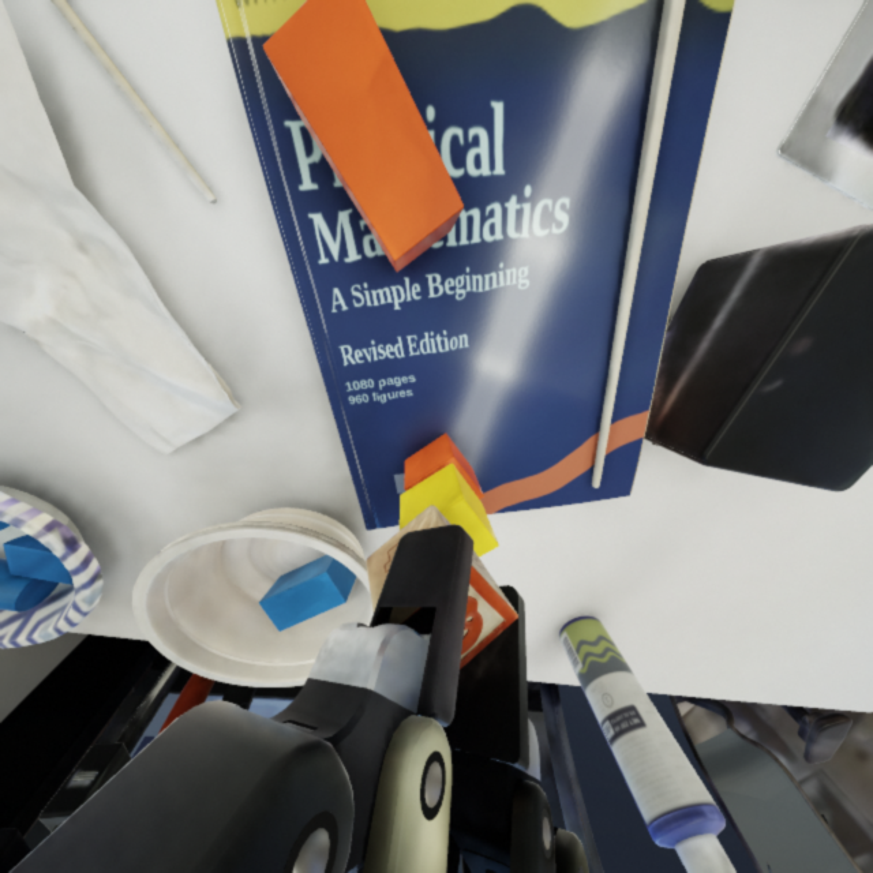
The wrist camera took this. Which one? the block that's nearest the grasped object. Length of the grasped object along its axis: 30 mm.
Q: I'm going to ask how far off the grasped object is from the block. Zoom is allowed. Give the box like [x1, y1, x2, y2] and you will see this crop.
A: [240, 390, 530, 680]
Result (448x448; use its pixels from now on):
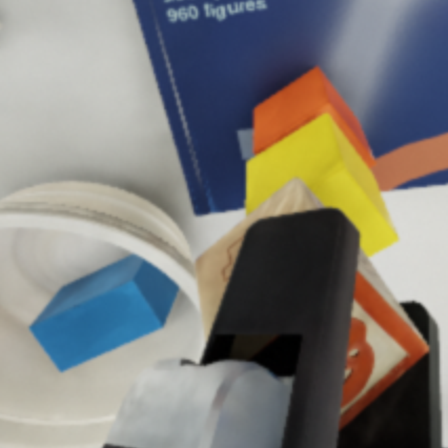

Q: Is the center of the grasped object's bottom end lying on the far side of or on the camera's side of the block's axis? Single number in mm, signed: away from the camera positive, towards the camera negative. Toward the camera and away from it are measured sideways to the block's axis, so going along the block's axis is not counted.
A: -6

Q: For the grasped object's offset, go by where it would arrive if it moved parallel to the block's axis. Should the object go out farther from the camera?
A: Yes

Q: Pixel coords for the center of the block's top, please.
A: [324, 235]

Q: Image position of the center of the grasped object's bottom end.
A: [281, 252]

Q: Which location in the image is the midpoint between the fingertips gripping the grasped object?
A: [348, 270]

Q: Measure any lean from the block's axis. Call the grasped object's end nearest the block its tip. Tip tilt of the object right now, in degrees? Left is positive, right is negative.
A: +14°

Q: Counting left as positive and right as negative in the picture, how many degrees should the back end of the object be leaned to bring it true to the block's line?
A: 14°

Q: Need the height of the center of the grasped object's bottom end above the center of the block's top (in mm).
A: 9

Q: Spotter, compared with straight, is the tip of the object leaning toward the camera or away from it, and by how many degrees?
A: Away from the camera, 4°

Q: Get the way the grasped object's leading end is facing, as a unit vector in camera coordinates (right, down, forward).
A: [-0.32, -0.29, 0.90]

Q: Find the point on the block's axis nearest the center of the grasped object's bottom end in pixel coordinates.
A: [330, 264]

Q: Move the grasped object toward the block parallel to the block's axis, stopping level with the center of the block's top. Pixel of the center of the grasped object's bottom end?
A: [280, 224]

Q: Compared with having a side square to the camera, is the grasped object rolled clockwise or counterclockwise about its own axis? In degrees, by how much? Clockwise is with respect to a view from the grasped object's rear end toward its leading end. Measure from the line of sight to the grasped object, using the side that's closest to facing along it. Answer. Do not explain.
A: 18° counterclockwise

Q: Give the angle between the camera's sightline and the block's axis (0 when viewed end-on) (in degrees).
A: 45
